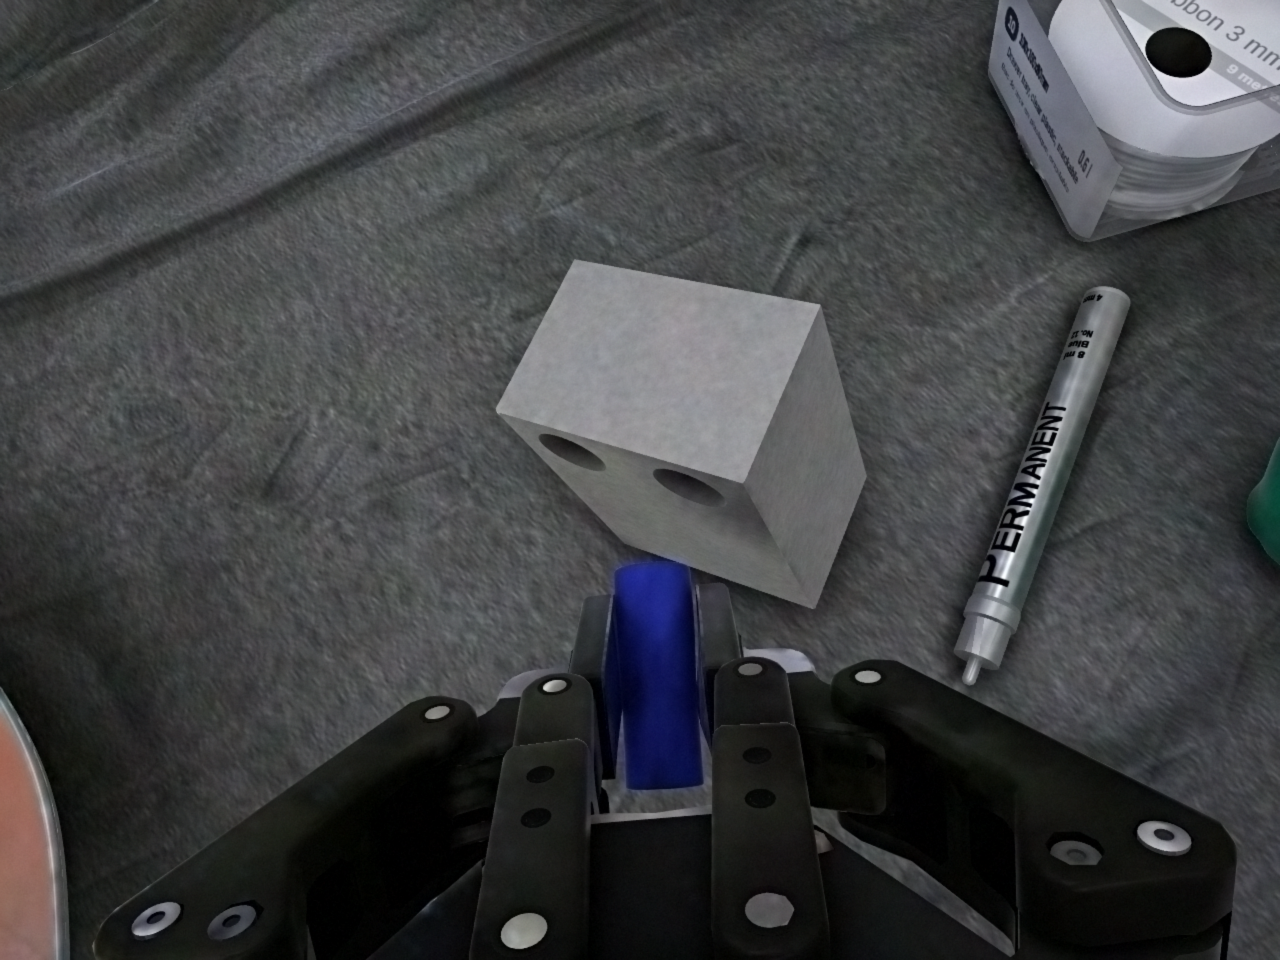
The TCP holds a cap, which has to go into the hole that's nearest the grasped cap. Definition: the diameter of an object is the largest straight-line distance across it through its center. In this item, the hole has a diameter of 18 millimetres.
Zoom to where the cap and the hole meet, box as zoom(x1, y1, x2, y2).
zoom(390, 410, 850, 870)
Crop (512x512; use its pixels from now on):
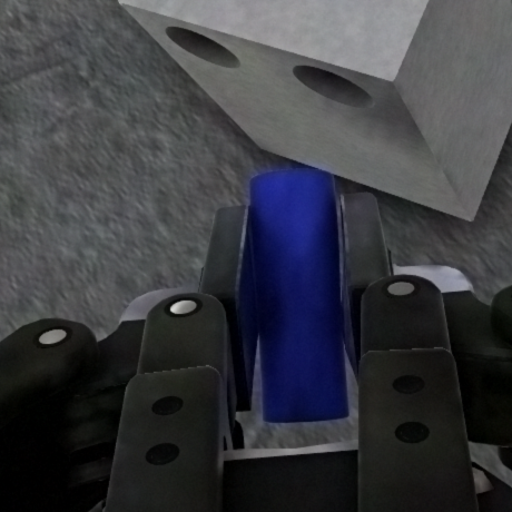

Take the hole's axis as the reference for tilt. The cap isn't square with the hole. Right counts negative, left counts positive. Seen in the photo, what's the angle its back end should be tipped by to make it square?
27.3°

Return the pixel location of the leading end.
(291, 176)

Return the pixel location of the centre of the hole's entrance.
(333, 87)

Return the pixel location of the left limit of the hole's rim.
(292, 69)

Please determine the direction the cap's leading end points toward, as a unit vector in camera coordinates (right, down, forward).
[-0.06, -0.96, 0.27]

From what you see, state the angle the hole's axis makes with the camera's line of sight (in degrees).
73.9 degrees

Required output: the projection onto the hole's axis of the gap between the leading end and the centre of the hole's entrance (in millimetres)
20 mm

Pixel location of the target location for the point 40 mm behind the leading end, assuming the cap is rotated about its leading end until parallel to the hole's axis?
(204, 370)

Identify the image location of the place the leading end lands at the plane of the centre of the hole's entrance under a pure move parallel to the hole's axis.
(331, 86)

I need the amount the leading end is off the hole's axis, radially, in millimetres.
0 mm
